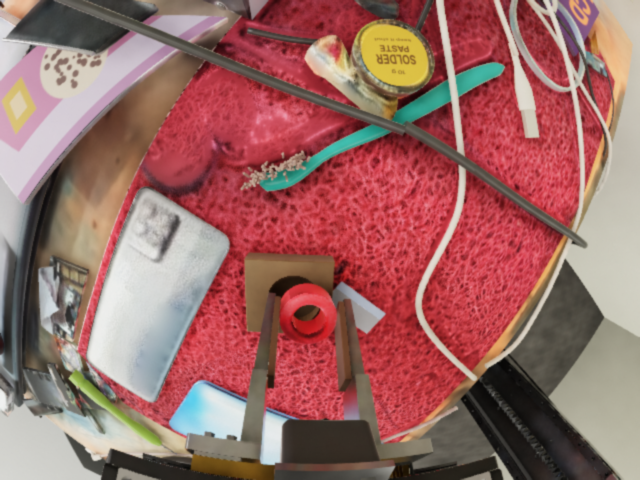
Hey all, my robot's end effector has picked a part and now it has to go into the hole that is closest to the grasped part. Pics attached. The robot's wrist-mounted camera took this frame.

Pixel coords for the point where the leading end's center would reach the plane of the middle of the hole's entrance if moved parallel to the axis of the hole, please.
(305,304)
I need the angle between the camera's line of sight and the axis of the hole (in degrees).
24
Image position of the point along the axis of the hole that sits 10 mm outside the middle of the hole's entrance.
(293,308)
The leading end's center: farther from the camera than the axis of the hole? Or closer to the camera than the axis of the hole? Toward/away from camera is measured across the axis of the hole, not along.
farther
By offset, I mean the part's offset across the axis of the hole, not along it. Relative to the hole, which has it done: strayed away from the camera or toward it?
away
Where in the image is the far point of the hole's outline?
(293,324)
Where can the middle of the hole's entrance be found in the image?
(293,301)
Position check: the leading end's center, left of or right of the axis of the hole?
right
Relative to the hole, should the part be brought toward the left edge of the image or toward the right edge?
It should be brought toward the left edge.
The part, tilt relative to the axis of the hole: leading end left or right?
left
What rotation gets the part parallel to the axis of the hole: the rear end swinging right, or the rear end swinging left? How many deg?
5° left
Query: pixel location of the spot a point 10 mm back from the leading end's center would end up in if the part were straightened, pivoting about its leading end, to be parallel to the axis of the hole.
(306,315)
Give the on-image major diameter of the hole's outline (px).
54
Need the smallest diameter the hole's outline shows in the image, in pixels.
48
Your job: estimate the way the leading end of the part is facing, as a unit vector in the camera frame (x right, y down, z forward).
[-0.14, -0.20, 0.97]
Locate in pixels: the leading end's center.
(305,308)
